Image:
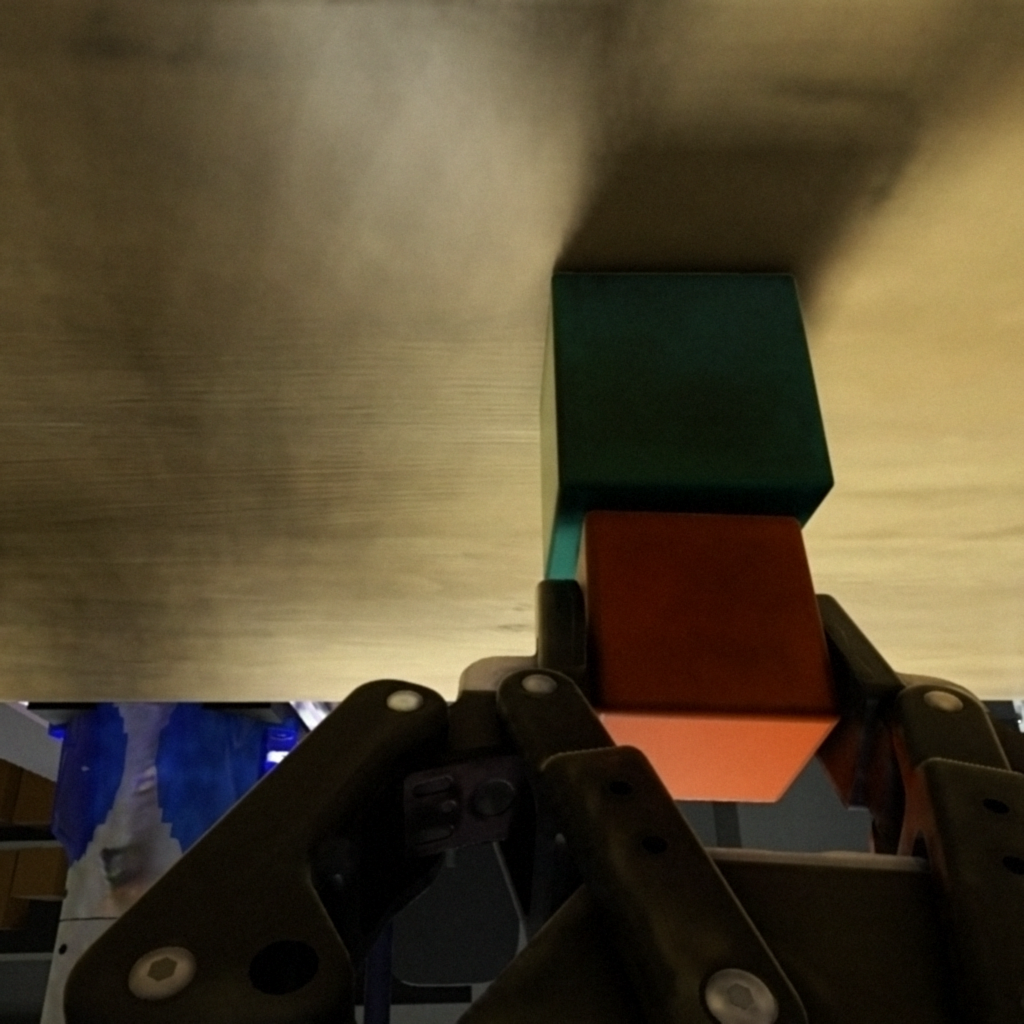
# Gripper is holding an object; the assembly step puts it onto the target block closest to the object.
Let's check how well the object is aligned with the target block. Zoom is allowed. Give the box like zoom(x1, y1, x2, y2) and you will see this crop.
zoom(420, 450, 910, 940)
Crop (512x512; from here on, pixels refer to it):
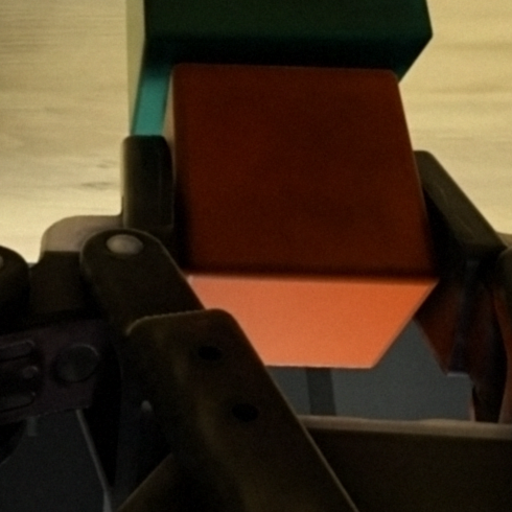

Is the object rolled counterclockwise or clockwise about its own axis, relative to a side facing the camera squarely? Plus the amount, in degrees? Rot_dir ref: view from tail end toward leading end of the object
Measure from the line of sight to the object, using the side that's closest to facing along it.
Clockwise, 13°

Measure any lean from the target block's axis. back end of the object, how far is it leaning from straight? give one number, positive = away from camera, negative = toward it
-11°

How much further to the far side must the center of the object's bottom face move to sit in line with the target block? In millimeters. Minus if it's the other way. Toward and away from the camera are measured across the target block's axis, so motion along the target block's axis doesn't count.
+2.8

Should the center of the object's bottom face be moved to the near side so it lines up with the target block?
No

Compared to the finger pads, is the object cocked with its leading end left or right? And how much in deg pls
Left, 1°
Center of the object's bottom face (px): (266, 123)
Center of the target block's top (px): (264, 99)
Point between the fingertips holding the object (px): (271, 187)
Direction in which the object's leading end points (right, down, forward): [0.02, -0.80, 0.60]
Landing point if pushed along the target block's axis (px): (263, 93)
